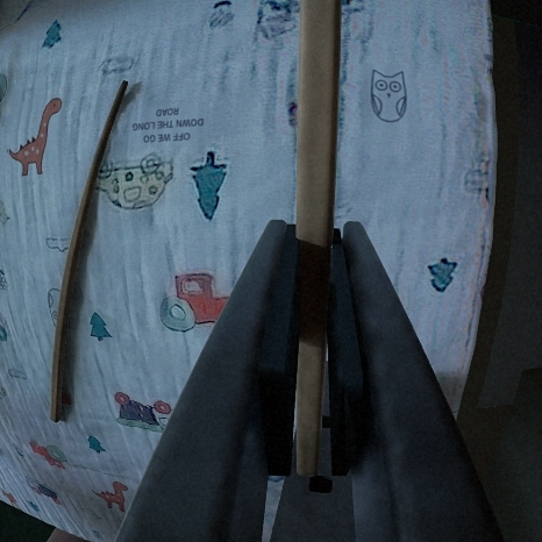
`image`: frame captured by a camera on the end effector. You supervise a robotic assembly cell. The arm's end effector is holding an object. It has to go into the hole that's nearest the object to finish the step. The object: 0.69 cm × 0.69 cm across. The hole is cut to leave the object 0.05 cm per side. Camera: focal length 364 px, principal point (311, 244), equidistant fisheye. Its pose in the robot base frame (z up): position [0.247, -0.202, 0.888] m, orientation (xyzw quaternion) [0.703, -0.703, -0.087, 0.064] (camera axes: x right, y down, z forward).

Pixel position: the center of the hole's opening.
(320, 484)

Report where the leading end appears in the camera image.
(307, 470)

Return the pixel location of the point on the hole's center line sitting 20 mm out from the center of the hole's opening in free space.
(323, 443)

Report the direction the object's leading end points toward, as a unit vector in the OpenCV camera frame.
[-0.02, 0.90, 0.43]

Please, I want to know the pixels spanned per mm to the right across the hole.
3.0

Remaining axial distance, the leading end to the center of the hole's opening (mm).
4.6 mm

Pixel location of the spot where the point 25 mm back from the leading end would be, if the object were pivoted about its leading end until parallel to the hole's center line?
(309, 415)

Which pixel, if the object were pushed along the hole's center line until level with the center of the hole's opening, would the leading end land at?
(307, 478)

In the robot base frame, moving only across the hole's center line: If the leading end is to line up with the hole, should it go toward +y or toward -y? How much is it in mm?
4.5 mm -y

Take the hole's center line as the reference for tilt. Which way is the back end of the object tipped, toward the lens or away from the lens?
Toward the lens

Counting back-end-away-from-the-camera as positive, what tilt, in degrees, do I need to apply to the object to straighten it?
13 degrees

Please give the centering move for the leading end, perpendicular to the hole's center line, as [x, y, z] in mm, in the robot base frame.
[-0.1, -4.5, 2.2]

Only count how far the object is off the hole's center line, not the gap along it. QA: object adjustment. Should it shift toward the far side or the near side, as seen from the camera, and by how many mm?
Near side, 2.2 mm

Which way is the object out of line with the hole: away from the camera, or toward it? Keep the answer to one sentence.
It is out of line away from the camera.

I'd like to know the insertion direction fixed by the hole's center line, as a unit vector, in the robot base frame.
[-1.00, 0.03, 0.00]

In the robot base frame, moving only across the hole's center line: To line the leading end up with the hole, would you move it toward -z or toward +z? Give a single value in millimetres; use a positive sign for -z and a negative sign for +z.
-2.2

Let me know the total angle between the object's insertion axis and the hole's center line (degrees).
13
